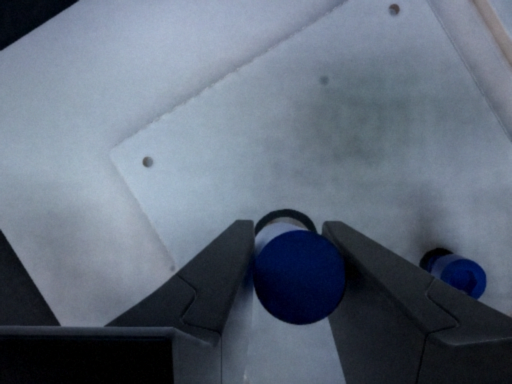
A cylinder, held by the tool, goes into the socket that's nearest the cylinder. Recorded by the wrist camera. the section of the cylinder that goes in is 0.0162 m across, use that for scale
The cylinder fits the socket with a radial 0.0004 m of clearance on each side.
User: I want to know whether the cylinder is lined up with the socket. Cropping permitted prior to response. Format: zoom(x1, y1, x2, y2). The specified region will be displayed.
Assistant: zoom(180, 190, 370, 380)
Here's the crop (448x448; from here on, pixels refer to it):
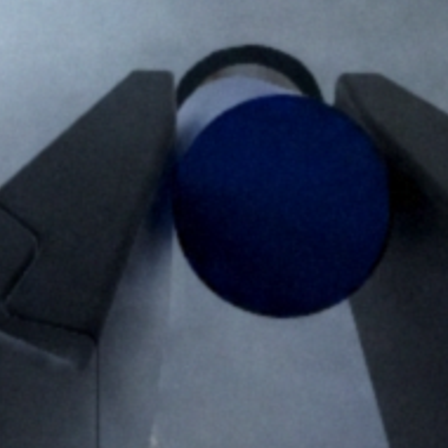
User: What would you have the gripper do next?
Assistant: Tilt the cylinder's back end 2.1° left and 5.1° down in the image, pivoting on its leading end. Move the cylinder 2 mm right and 1 mm down in the image. Then guide it straight in.
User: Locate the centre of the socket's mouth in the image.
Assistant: (247, 127)
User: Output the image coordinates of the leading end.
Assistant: (238, 145)
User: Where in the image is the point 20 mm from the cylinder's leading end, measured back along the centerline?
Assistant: (251, 162)
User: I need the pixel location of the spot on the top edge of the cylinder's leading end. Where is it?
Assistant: (238, 76)
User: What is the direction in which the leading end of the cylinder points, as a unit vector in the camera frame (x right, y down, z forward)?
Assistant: [-0.01, 0.04, 1.00]
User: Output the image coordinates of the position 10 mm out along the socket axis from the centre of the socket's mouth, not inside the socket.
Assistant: (250, 139)
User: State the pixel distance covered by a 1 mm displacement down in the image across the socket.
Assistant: 7.4
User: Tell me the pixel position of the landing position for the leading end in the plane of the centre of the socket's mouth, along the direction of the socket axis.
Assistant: (234, 119)
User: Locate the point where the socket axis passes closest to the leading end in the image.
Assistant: (253, 154)
